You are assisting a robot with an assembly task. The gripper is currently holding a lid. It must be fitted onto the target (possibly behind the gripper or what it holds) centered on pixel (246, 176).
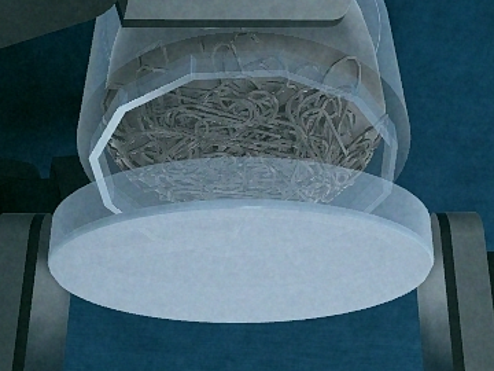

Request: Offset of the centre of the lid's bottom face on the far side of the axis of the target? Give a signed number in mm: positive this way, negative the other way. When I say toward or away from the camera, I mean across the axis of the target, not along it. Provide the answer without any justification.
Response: -2

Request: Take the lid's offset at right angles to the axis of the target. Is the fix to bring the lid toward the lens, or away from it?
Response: Away from the lens, 2 mm.

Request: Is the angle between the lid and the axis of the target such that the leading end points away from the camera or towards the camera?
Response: towards

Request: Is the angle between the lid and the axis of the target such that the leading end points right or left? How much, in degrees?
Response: 1 deg right

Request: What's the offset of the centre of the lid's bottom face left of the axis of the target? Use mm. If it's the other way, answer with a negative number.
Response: 0
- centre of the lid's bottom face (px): [244, 235]
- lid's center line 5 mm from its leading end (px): [244, 265]
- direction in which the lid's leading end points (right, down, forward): [-0.03, -0.91, 0.42]

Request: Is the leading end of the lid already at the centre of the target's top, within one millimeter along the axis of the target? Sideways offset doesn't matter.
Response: no
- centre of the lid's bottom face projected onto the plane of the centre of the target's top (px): [243, 167]
